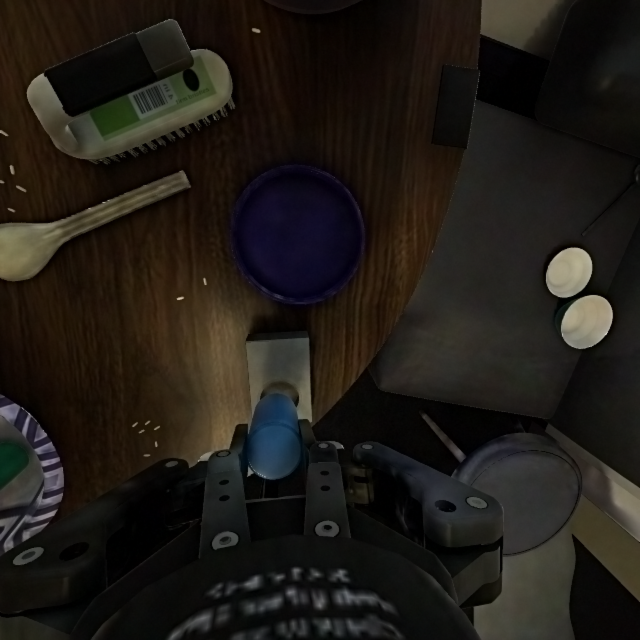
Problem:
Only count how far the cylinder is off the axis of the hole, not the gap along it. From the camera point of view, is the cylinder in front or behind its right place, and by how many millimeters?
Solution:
In front, 2 mm
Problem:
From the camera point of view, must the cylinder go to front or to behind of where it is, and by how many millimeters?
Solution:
To behind, 2 mm
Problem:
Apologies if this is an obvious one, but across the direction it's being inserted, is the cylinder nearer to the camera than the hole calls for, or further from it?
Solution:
nearer
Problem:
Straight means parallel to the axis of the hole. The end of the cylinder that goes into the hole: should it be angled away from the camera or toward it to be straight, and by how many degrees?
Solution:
Toward the camera, 12°
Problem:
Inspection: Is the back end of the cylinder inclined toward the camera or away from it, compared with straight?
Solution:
The back end is inclined 12° toward the camera.
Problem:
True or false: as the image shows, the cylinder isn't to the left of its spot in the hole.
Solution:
False
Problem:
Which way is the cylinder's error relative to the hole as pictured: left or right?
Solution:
Left
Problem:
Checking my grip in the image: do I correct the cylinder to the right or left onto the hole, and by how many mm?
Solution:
Right, 3 mm
